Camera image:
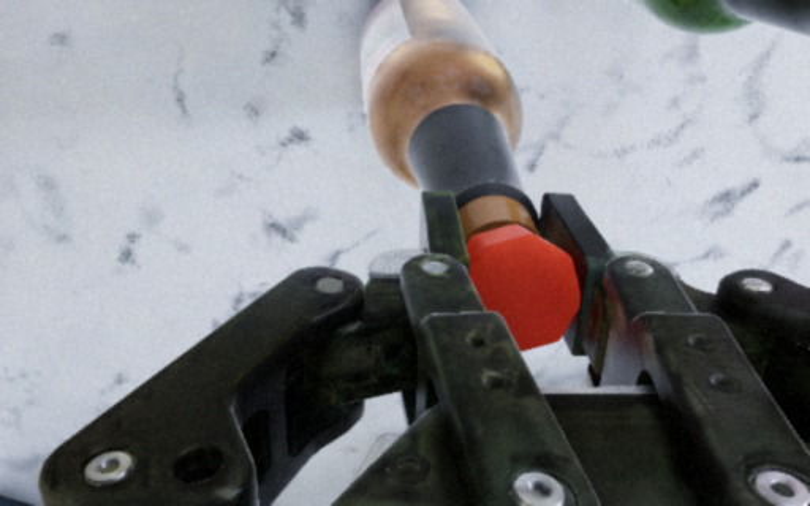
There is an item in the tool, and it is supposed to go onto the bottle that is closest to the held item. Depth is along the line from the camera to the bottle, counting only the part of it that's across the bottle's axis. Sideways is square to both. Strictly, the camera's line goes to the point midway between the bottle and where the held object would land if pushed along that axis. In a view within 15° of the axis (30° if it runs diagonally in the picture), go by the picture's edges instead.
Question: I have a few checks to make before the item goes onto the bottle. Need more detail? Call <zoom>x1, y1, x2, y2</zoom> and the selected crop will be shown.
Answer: <zoom>430, 180, 640, 390</zoom>
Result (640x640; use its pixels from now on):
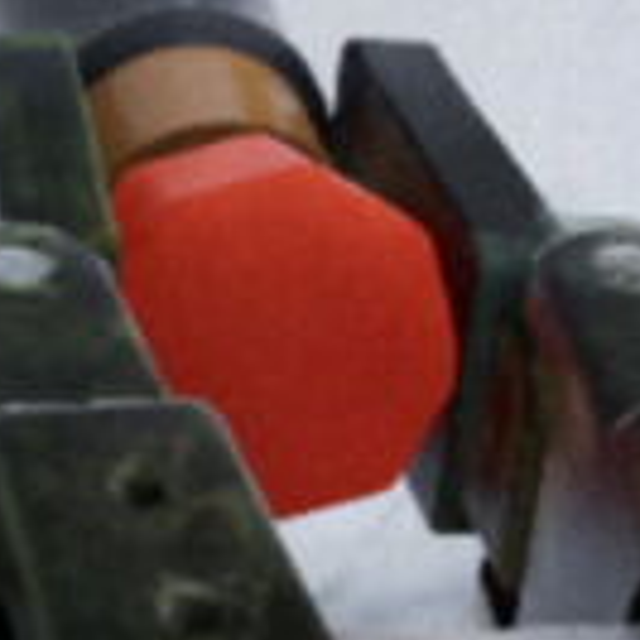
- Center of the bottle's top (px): [213, 242]
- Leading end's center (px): [235, 308]
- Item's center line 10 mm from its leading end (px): [267, 333]
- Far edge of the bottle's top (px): [252, 348]
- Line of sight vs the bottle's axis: 33°
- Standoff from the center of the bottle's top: 8 mm
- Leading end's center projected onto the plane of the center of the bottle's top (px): [213, 248]
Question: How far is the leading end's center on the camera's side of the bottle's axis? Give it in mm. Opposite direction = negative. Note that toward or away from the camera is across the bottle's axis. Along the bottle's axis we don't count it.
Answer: 0
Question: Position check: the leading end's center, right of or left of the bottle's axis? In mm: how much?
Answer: 0 mm
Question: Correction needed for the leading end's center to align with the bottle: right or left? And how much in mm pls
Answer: 0 mm
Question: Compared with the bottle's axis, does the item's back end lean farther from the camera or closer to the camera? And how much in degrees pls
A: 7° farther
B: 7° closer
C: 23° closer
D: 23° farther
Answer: C
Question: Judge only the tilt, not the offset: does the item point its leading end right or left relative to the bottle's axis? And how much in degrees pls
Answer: Left, 8°
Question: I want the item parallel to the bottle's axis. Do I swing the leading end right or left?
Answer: Right
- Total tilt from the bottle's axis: 24°
